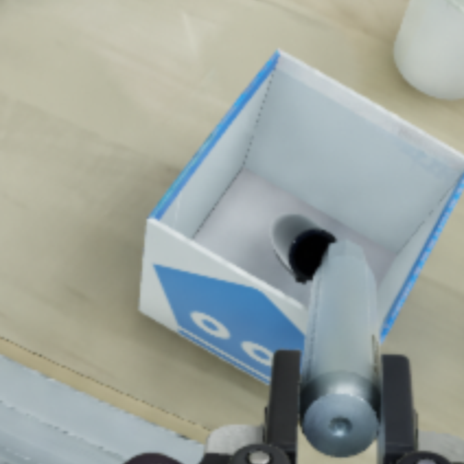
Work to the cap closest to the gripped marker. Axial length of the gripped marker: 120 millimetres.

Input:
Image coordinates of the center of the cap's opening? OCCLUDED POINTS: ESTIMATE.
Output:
(315, 255)
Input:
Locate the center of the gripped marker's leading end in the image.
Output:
(344, 260)
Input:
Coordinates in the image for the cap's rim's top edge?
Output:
(314, 234)
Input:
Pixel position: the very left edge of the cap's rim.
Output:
(293, 258)
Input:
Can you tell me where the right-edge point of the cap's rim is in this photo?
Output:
(336, 253)
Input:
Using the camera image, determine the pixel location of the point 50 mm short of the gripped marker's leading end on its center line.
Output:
(342, 314)
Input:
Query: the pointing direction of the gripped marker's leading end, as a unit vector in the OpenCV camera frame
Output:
[-0.05, -0.34, 0.94]
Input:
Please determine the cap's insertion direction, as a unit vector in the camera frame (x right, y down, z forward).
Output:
[-0.36, -0.27, 0.89]
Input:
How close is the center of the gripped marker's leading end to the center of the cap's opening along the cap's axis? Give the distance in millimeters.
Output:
36.0 mm
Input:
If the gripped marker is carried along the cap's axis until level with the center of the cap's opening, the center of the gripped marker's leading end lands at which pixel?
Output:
(316, 237)
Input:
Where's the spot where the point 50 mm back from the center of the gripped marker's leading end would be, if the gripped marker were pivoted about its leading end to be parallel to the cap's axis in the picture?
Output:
(394, 303)
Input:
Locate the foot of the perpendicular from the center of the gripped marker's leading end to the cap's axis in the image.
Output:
(342, 280)
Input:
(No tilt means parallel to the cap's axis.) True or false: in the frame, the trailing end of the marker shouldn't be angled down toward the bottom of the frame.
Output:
True
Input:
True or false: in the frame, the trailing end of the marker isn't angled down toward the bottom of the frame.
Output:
False
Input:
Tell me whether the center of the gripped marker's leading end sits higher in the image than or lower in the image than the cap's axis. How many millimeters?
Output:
Higher, 7.5 mm
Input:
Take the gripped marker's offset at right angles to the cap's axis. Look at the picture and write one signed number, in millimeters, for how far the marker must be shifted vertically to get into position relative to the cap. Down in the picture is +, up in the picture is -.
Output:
+7.5 mm
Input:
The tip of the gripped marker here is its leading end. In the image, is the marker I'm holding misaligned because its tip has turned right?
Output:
Yes
